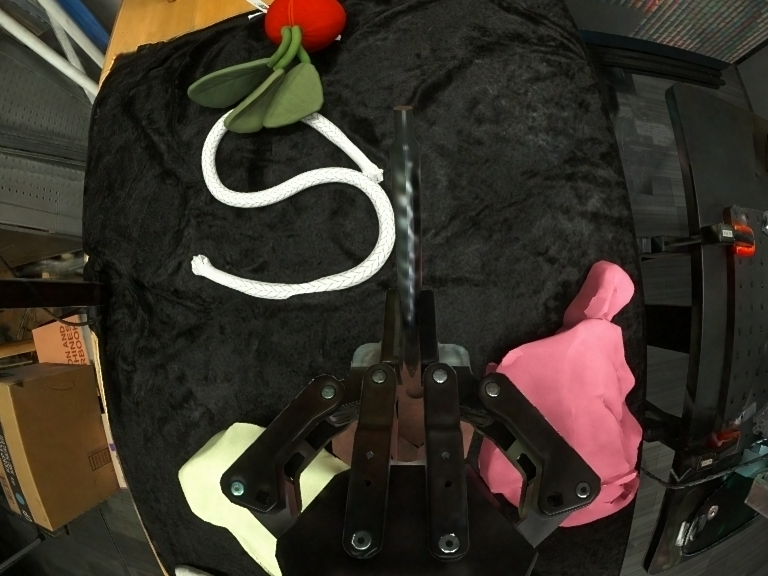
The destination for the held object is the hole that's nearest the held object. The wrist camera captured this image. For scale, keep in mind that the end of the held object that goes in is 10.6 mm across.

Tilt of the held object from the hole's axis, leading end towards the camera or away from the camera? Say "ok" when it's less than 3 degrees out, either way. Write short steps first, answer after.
If it were straight, the held object would be seen about 54° from end-on
It's seen about 33° from end-on
Its back end leans 54 - 33 = 21° towards the camera, so its leading end points away from the camera
Answer: away

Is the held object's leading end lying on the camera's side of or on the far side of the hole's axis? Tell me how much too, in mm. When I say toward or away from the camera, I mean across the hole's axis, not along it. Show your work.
Leading end at (412, 376), hole at (415, 392)
Gap along the axis ≈ 14.5 mm
Pushed straight in, it lands at (410, 396)
Its miss has a component of 4.3 px towards the camera
Scale that way ≈ 1.05 px/mm
Offset = 4.3 / 1.05 = 4.1 mm
Answer: 4.1 mm to the camera's side

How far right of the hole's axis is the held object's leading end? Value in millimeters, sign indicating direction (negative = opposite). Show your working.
Leading end at (412, 376), hole at (415, 392)
Gap along the axis ≈ 14.5 mm
Pushed straight in, it lands at (410, 396)
Its miss has a component of 5.2 px left
Scale that way ≈ 1.69 px/mm
Offset = 5.2 / 1.69 = 3.1 mm
Answer: -3.1

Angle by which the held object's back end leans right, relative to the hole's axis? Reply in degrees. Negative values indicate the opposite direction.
-4
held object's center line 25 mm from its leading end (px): (411, 349)
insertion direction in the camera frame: [-0.04, 0.92, 0.39]
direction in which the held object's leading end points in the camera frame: [0.07, 0.73, 0.68]
